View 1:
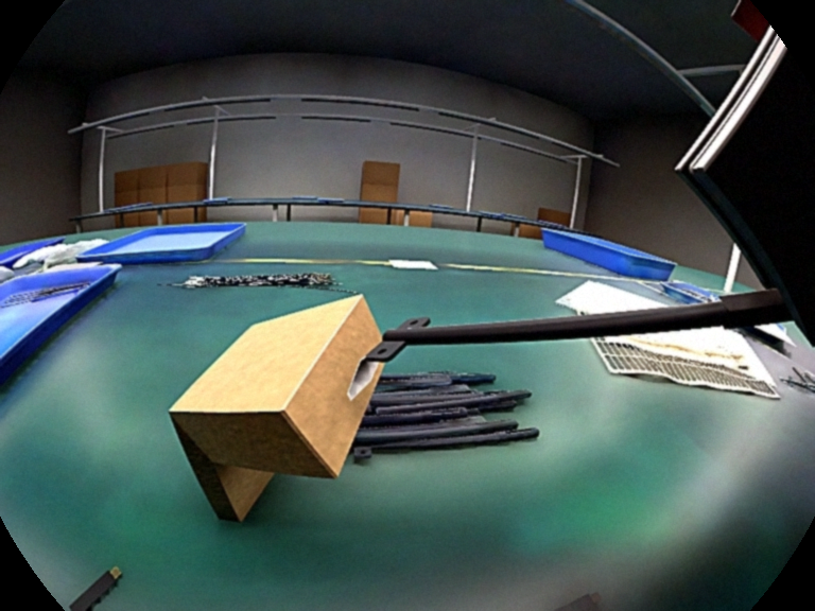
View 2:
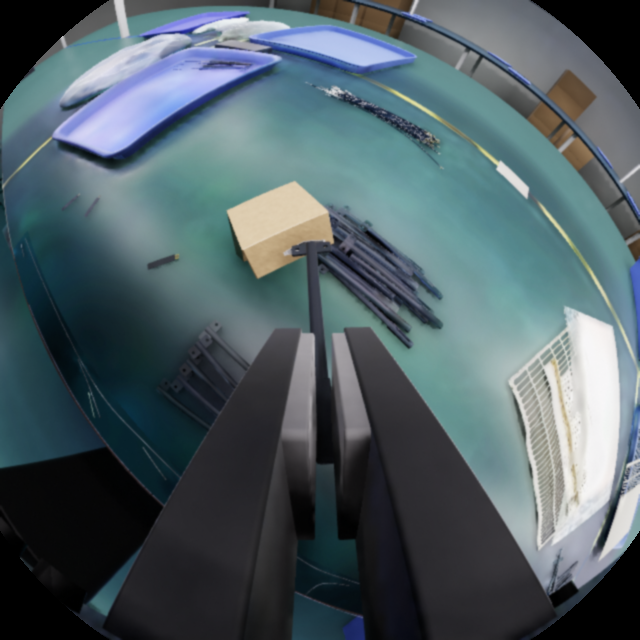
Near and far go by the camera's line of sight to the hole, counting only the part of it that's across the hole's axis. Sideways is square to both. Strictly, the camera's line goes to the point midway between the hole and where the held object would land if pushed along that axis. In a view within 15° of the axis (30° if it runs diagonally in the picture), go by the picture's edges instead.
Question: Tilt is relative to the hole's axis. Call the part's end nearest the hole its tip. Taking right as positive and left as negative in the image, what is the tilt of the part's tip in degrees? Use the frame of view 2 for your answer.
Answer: 19°

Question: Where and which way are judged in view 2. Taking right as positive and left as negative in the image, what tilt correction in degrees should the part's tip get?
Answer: -19°

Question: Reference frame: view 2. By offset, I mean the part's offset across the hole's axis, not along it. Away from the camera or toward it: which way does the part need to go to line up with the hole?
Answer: away
